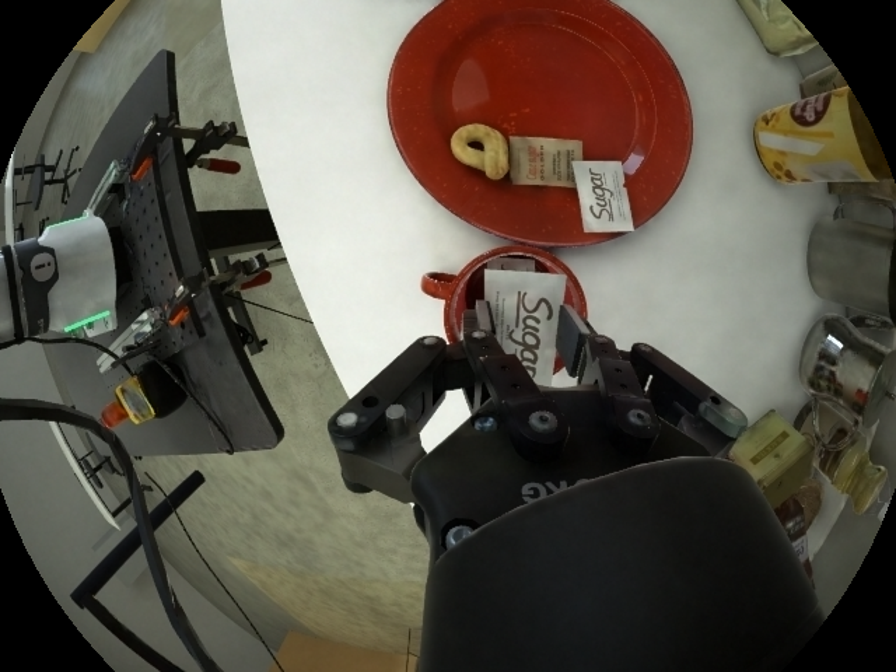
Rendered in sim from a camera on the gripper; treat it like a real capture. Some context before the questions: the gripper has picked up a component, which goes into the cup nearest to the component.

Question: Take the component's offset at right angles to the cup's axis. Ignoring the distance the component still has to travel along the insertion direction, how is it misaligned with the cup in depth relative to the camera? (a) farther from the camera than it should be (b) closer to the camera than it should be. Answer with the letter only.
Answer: b
